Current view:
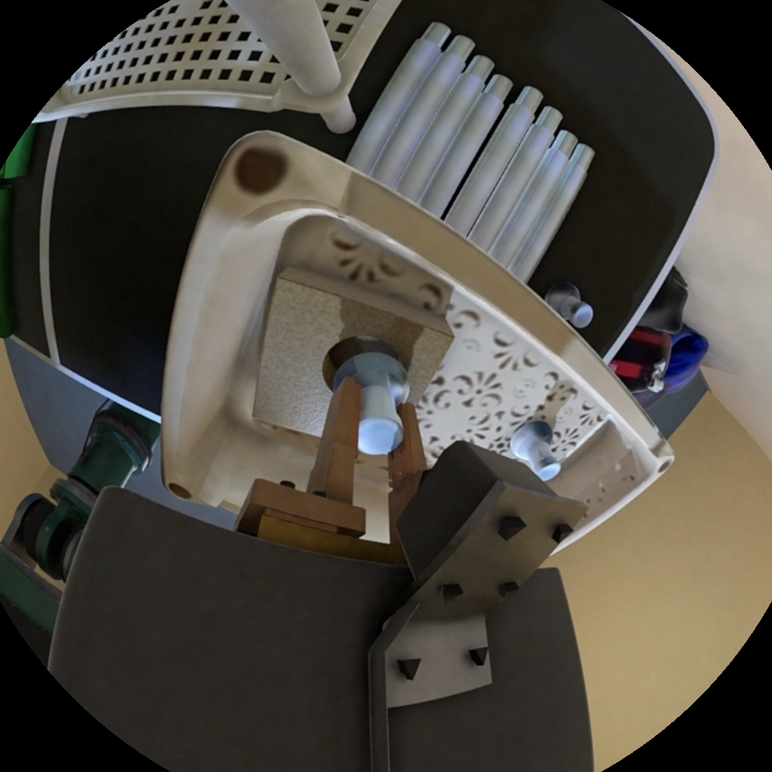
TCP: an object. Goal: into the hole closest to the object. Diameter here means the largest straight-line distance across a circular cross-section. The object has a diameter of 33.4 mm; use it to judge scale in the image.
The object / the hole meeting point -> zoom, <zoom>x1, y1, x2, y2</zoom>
<zoom>310, 310, 470, 470</zoom>
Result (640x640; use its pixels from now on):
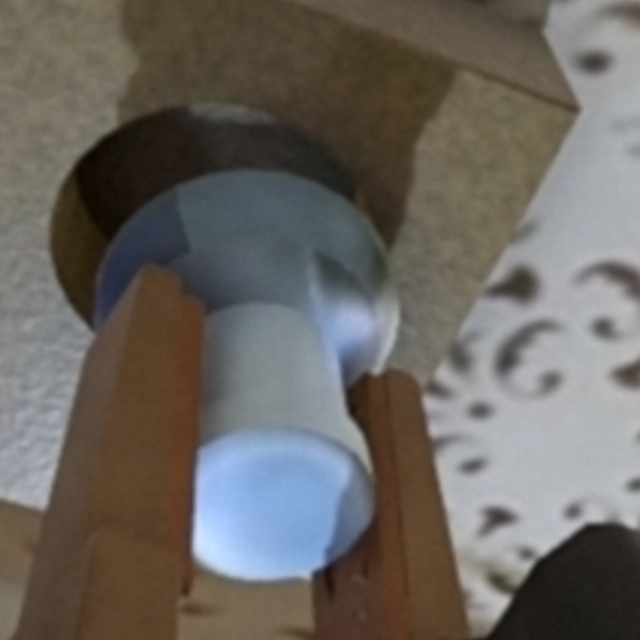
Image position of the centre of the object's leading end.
[245, 301]
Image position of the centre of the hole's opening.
[209, 250]
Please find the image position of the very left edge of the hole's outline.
[48, 242]
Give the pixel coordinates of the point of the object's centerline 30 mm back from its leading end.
[267, 484]
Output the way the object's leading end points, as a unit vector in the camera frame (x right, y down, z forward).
[-0.11, -0.57, 0.82]
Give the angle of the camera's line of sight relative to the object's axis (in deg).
35°
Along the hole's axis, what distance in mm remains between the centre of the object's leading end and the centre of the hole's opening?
7.2 mm
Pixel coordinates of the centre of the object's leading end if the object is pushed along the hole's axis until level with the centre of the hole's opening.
[246, 266]
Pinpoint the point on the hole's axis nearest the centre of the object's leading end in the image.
[206, 284]
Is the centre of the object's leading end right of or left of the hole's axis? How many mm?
right, 4.4 mm
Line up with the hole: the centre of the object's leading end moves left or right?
left
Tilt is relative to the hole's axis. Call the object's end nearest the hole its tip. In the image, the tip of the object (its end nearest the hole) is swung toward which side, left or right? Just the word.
left
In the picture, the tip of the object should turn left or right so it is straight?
right
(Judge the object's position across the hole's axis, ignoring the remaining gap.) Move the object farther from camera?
No
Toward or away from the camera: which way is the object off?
Away from the camera
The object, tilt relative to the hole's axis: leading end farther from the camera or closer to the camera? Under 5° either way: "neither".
neither
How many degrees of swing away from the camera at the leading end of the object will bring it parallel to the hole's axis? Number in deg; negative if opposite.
-1
